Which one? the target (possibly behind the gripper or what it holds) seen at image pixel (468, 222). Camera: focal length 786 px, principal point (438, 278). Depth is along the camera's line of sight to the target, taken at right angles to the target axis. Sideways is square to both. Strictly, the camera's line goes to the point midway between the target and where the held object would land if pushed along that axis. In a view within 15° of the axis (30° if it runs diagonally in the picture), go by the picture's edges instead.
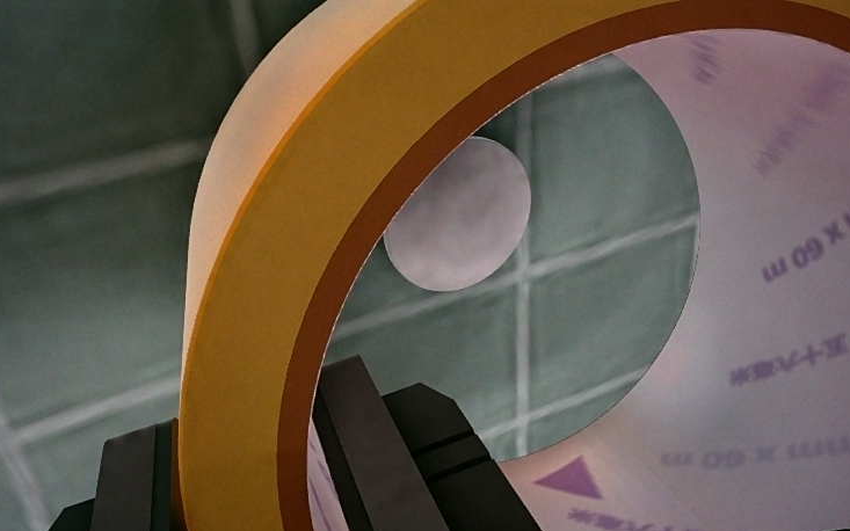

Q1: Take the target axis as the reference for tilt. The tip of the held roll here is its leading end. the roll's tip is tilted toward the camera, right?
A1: no
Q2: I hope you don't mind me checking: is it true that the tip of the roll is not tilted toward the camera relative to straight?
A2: Yes
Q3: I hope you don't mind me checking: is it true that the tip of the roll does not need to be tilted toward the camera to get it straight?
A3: No
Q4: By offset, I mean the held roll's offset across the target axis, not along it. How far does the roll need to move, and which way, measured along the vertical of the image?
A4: 2 mm toward the top
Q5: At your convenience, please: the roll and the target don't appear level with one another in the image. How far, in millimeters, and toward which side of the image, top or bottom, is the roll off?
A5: Toward the bottom, 2 mm
